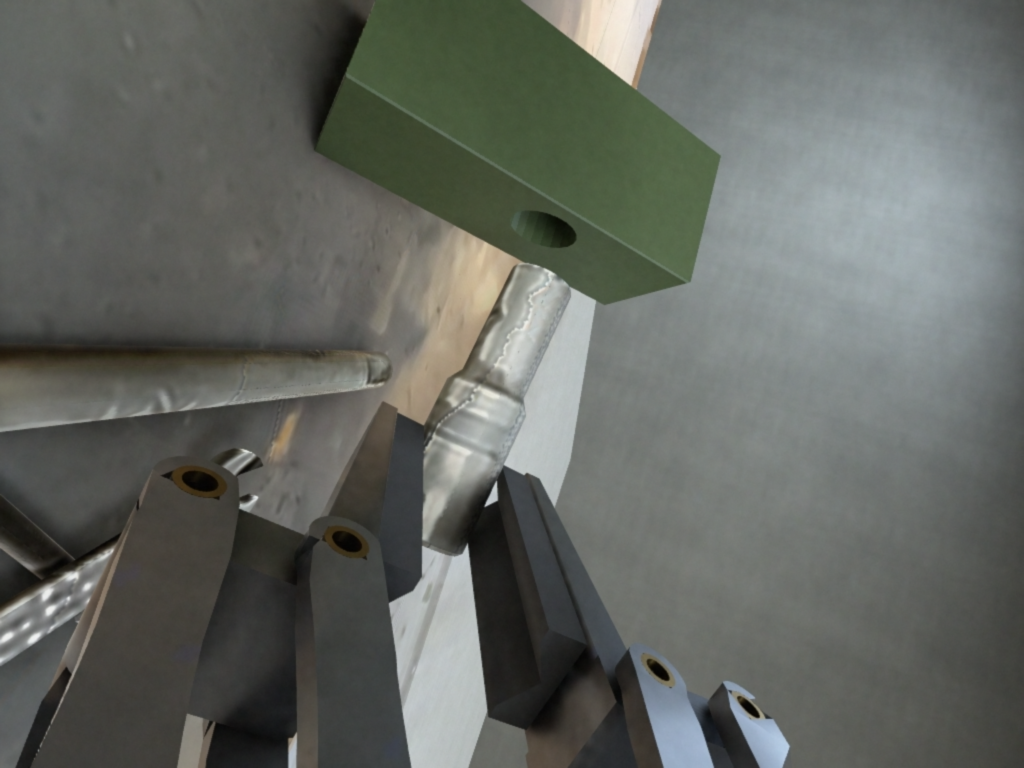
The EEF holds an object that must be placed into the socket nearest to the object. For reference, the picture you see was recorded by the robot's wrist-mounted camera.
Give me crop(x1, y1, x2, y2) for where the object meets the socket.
crop(380, 130, 770, 520)
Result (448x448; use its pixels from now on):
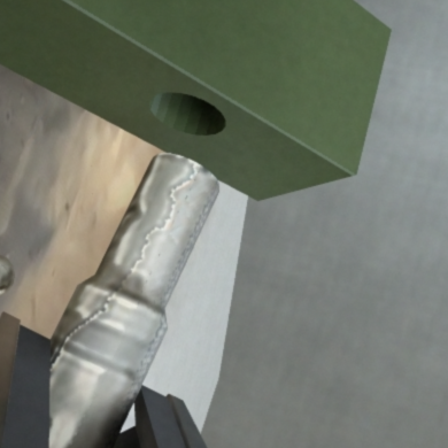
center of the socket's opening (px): (187, 115)
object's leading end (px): (186, 172)
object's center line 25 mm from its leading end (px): (142, 265)
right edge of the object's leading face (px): (220, 188)
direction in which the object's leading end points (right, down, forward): [0.42, -0.89, 0.18]
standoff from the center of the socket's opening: 14.4 mm
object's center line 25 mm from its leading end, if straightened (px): (157, 270)
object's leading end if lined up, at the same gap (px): (171, 168)

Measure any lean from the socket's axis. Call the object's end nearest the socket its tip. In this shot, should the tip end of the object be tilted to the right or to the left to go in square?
It should be tilted to the left.

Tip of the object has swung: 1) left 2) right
2
